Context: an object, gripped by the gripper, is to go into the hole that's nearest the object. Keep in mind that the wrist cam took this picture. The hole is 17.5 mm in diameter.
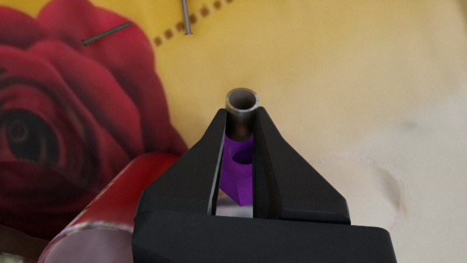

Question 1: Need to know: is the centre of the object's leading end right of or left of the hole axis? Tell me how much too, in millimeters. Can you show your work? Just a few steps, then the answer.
Leading end at (239, 129), hole at (246, 149)
Gap along the axis ≈ 16.5 mm
Pushed straight in, it lands at (242, 150)
Its miss has a component of 3.6 px left
Scale that way ≈ 2.01 px/mm
Offset = 3.6 / 2.01 = 1.8 mm
So: 1.8 mm left

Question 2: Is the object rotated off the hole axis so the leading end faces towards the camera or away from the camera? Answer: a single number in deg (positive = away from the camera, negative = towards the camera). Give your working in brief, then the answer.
If it were straight, the object would be seen about 39° from end-on
It's seen about 40° from end-on
Its tail end leans 40 - 39 = 1° away from the camera, so its leading end points towards the camera
So: -1

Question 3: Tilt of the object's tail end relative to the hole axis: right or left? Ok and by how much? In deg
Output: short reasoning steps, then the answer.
Leading end at (239, 129)
10 mm back along its center line: (241, 115)
If it were straight, that would be at (237, 115)
The difference has a component of 3.4 px right
At about 2.23 px/mm, that's 3.4 / 2.23 = 1.5 mm
Its tail end leans asin(1.5 / 10) = 9° that way, so its leading end points left
So: 9° right
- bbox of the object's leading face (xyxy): [224, 117, 255, 141]
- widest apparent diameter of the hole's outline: 35 px
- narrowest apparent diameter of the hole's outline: 28 px
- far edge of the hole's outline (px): (244, 136)
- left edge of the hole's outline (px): (228, 152)
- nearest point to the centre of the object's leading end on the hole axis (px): (243, 128)
